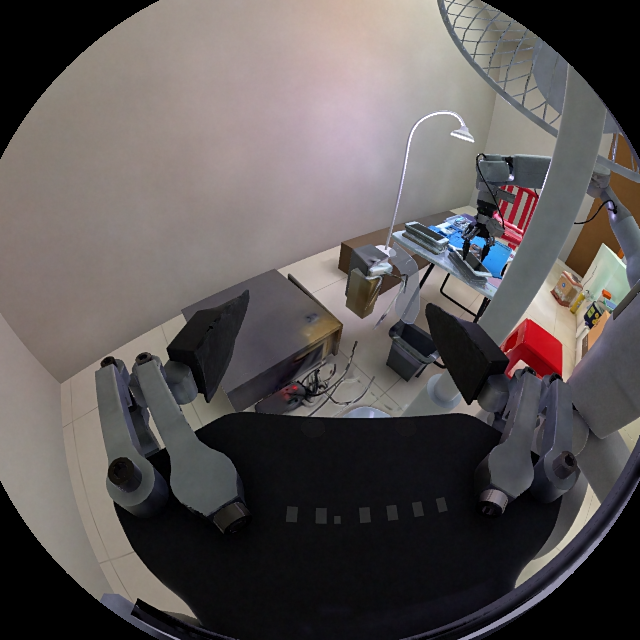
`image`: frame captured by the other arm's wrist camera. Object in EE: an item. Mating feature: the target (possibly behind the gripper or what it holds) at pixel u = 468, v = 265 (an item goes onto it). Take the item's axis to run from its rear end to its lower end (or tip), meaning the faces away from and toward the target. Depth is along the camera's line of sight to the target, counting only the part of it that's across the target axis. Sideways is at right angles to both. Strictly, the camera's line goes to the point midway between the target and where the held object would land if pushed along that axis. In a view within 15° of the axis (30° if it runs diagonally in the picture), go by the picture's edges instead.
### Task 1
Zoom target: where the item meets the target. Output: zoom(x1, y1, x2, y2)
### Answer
zoom(430, 220, 530, 320)
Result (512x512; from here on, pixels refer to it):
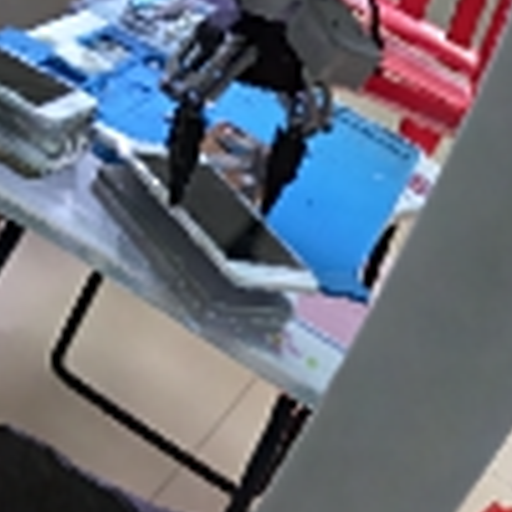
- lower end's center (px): (213, 217)
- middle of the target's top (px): (196, 231)
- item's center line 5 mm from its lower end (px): (216, 210)
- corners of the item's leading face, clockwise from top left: (109, 145), (195, 159), (321, 297), (233, 287)
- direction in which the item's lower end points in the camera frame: [-0.07, 0.70, 0.71]

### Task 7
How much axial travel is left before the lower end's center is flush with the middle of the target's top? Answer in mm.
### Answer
Unclear from this far: roughly 0 to 83 mm. A closer look would help.
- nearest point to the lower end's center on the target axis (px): (204, 214)
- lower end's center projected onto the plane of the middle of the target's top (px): (205, 234)
